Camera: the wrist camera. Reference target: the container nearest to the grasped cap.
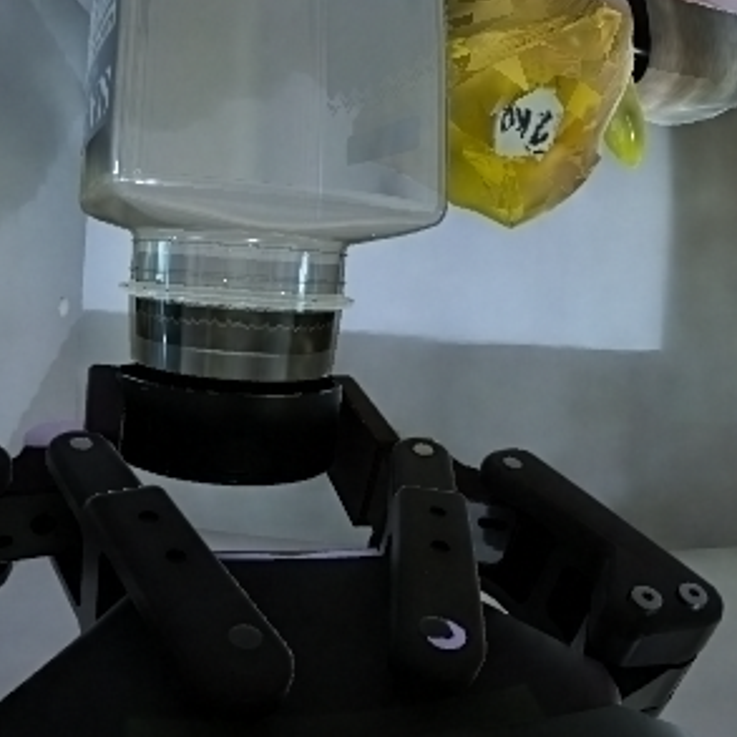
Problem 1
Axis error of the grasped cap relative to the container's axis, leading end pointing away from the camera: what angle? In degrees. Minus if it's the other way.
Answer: +1
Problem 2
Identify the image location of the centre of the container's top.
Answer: (231, 362)
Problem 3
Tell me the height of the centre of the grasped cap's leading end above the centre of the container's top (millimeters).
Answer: 3.1 mm
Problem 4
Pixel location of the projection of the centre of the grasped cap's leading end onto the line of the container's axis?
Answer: (230, 375)
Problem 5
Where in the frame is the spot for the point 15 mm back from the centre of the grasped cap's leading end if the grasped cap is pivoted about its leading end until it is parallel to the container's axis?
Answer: (222, 436)
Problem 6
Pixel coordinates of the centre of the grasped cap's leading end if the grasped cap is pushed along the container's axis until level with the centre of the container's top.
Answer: (229, 362)
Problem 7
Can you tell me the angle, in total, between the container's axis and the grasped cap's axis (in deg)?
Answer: 1°
